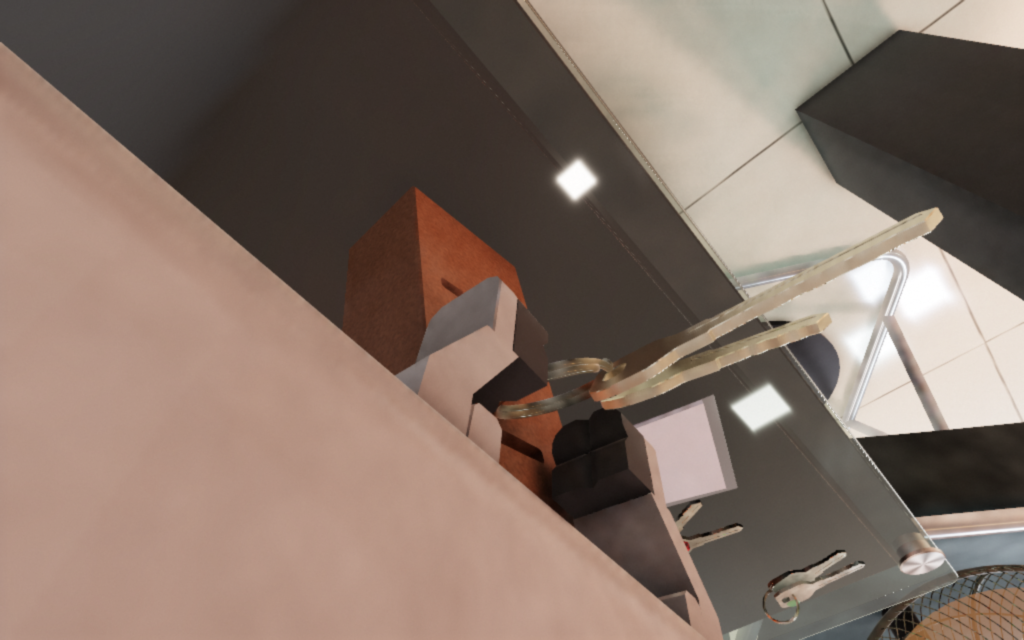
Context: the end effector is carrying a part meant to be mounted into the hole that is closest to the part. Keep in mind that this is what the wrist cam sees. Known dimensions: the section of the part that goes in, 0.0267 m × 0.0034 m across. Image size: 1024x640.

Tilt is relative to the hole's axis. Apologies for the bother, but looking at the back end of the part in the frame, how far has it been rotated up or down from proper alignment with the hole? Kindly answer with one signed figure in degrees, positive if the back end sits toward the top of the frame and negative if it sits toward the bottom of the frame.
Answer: -9°
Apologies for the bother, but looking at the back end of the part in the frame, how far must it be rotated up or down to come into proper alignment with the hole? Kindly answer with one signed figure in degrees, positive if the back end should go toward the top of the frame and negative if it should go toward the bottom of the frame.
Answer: +9°
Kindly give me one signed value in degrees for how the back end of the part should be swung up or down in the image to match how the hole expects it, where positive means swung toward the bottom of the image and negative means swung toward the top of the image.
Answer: -9°
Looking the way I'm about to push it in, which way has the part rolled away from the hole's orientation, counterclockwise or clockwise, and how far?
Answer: Counterclockwise, 21°.
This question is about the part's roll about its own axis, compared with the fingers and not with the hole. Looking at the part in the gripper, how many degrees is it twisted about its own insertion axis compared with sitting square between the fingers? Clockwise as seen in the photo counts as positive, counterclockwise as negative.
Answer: -34°
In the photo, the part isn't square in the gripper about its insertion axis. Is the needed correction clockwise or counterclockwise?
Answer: Clockwise
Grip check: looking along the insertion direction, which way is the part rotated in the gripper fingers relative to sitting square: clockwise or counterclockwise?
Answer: Counterclockwise
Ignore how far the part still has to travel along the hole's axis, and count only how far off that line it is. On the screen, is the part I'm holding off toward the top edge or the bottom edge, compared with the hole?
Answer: top
